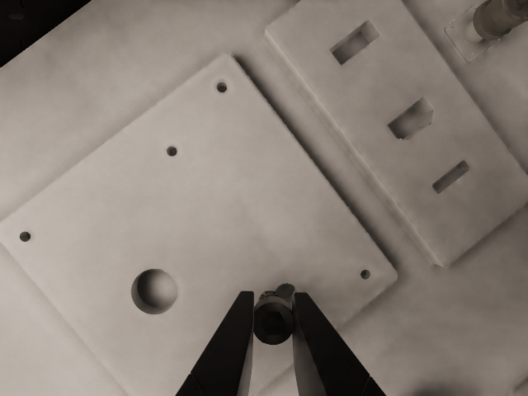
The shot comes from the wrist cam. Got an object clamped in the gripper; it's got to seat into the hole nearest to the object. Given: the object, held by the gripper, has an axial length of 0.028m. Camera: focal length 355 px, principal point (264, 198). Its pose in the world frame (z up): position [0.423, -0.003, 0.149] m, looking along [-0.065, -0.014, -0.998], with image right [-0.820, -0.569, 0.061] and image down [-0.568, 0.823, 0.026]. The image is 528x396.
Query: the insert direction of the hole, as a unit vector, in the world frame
[0.00, 0.00, -1.00]
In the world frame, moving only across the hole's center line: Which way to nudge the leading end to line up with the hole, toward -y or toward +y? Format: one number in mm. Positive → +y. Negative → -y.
-5.0
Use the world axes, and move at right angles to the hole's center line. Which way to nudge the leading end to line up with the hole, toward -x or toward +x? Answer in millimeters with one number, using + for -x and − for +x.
4.9
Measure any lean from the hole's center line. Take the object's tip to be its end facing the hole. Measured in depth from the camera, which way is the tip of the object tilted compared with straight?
Away from the camera
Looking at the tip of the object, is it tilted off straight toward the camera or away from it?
Away
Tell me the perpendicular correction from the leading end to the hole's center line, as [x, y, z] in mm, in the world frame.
[-4.9, -5.0, 0.0]
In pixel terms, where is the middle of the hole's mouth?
(286, 295)
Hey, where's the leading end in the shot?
(269, 301)
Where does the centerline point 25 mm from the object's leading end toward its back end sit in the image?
(272, 320)
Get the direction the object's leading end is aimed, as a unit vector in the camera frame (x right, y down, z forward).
[-0.03, 0.05, 1.00]
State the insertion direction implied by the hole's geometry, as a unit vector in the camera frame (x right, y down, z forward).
[-0.06, -0.03, 1.00]
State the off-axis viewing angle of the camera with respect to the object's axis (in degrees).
13 degrees
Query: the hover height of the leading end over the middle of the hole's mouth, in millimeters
2.9 mm
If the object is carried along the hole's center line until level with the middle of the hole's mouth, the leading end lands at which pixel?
(268, 298)
